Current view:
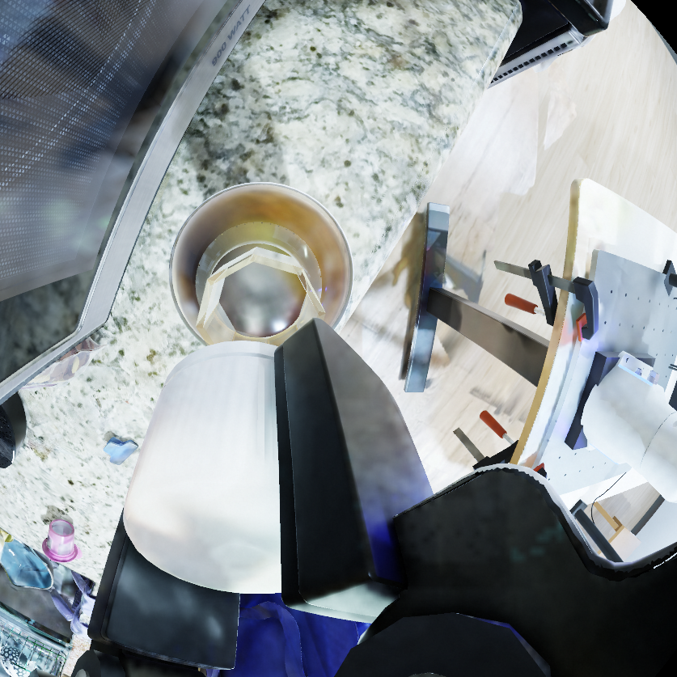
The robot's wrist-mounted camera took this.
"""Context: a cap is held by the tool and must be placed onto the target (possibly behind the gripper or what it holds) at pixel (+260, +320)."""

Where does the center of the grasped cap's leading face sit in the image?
[247, 419]
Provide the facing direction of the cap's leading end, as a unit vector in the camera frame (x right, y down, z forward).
[0.02, -0.49, 0.87]
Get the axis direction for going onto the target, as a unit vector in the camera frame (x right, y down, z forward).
[0.00, -0.35, 0.94]
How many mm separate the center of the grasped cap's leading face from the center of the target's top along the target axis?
14 mm
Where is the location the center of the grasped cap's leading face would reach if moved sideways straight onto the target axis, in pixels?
[258, 344]
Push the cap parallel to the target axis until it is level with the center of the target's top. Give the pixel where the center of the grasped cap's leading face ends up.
[251, 383]
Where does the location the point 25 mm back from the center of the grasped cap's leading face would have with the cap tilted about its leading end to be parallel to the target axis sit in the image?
[235, 535]
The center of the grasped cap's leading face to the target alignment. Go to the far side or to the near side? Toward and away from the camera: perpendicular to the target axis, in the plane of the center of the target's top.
Near side
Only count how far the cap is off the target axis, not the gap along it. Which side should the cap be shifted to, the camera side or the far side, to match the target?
The camera side, 14 mm.
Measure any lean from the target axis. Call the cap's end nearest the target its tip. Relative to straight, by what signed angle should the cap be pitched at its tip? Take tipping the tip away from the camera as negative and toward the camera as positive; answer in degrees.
-9°
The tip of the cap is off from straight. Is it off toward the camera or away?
toward
